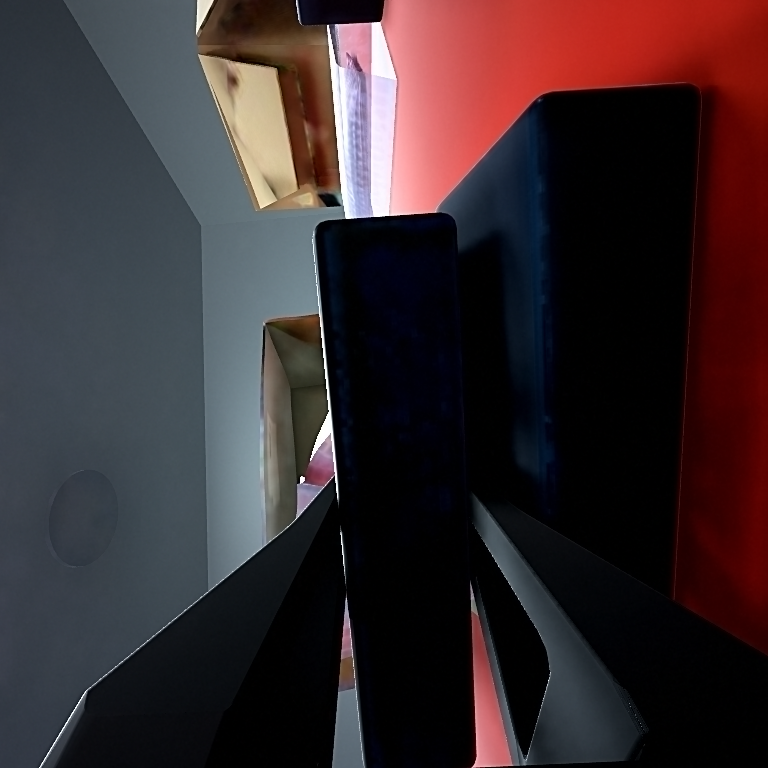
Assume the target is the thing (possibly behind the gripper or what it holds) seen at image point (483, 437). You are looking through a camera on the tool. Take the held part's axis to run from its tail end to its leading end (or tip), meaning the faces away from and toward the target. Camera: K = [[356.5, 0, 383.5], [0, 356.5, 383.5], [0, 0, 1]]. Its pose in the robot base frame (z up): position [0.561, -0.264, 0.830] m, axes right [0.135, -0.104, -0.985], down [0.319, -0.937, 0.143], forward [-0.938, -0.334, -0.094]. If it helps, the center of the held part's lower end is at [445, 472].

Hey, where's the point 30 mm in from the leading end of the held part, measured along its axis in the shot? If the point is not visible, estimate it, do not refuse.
[361, 478]
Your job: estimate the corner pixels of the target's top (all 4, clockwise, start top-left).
[533, 93], [553, 755], [463, 570], [432, 208]
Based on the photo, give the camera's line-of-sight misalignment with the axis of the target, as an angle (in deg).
70.7°
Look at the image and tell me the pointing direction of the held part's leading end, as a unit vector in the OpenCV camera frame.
[1.00, -0.07, 0.01]
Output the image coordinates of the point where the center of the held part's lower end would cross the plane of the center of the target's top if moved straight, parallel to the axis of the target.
[472, 467]
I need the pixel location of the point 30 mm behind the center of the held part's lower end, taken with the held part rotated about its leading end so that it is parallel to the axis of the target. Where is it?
[361, 486]
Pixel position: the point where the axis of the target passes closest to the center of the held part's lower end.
[452, 442]
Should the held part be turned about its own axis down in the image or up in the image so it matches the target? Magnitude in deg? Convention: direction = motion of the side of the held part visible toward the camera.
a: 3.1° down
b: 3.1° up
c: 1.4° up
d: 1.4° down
a
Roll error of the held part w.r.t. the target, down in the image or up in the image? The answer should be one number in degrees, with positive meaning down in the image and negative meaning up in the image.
-3.1
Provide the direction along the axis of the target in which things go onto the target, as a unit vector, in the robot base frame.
[0.00, 0.00, -1.00]
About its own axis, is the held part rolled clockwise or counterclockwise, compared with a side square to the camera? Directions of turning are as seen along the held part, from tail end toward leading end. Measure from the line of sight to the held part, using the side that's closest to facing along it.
clockwise
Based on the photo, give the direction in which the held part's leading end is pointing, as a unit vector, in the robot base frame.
[0.11, -0.04, -0.99]
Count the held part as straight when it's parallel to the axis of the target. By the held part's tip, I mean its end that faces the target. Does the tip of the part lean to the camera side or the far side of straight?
It leans to the camera side, by 4.0°.
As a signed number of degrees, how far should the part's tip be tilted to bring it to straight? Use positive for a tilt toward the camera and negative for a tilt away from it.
-4.0°
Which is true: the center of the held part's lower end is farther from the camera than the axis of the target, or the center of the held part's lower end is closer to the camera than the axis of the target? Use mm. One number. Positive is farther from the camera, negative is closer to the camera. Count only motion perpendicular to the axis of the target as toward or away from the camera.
18
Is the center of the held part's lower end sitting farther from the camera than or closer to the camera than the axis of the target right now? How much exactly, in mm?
farther, 18 mm
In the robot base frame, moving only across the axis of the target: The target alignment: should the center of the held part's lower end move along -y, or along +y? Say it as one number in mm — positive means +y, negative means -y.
18
